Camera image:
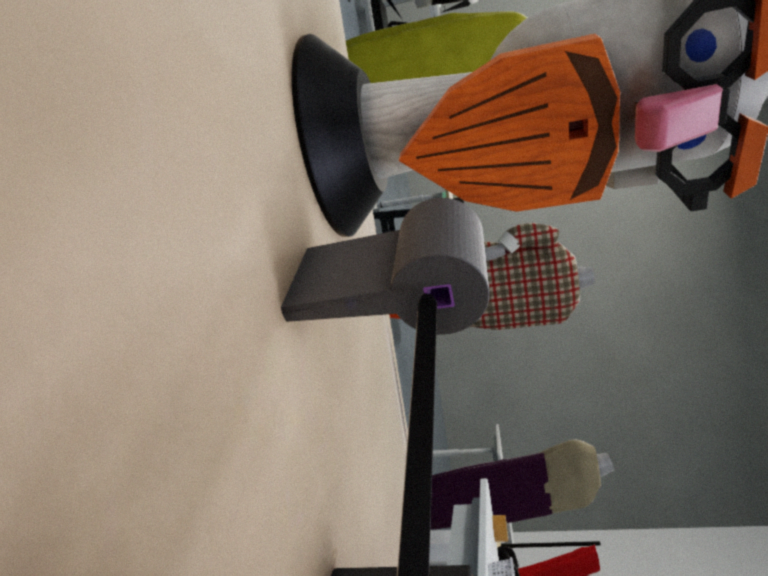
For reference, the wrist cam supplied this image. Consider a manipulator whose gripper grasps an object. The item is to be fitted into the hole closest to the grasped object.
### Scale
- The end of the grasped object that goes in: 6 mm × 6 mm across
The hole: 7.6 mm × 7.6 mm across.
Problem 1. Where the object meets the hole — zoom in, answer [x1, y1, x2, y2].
[380, 270, 480, 370]
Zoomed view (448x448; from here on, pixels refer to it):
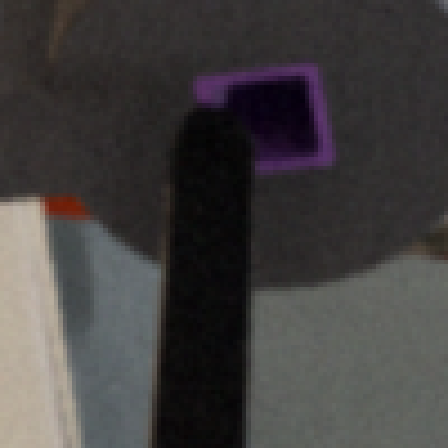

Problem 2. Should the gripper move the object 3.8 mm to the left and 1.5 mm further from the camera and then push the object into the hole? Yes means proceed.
No. That move goes the wrong way. Twist the object 16° anticlockwise, as seen from its back end. Shift the object 3.8 mm to the right and 1.5 mm further from the camera. Then guide it straight in.

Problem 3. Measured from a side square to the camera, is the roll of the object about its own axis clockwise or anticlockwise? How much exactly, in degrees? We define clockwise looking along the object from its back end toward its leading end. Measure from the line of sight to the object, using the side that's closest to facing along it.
Clockwise, 3°
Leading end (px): (214, 119)
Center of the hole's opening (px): (264, 121)
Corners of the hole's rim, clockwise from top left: (206, 87), (306, 74), (321, 155), (223, 166)
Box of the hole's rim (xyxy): [206, 74, 321, 166]
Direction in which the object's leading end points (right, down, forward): [0.10, -0.59, 0.80]
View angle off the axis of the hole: 36°
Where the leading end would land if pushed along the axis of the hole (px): (215, 102)
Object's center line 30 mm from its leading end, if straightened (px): (198, 388)
